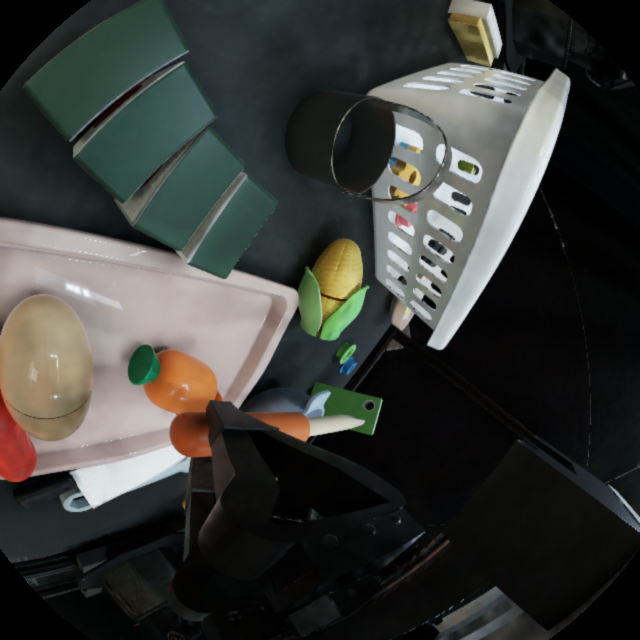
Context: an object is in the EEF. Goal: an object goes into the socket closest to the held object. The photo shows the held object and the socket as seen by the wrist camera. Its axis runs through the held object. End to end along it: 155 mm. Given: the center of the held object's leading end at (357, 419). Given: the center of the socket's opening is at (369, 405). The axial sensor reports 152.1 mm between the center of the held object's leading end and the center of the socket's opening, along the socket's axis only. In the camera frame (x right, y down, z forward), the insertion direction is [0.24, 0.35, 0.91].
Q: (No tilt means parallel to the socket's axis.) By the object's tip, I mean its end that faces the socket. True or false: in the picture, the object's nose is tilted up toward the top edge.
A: True
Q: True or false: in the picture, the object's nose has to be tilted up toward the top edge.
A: False
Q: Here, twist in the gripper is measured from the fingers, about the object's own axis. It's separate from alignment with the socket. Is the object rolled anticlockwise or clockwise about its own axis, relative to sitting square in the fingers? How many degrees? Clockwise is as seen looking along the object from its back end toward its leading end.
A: Anticlockwise, 20°
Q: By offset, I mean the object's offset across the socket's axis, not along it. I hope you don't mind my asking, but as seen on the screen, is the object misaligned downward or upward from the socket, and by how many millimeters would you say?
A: Downward, 19.5 mm
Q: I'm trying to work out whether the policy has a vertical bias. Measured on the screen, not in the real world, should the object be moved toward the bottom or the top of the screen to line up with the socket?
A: Top
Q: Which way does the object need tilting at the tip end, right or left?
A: Left
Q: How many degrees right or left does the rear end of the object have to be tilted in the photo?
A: 22° right.
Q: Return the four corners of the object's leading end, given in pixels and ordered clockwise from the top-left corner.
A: (351, 415), (365, 420), (364, 424), (350, 419)
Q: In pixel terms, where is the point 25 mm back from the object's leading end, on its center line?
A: (342, 422)
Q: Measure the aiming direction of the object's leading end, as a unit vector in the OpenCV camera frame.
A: [0.59, 0.23, 0.77]
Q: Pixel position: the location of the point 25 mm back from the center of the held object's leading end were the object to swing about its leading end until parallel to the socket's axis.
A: (354, 420)
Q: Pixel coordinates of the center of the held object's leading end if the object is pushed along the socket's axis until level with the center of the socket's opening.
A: (369, 419)
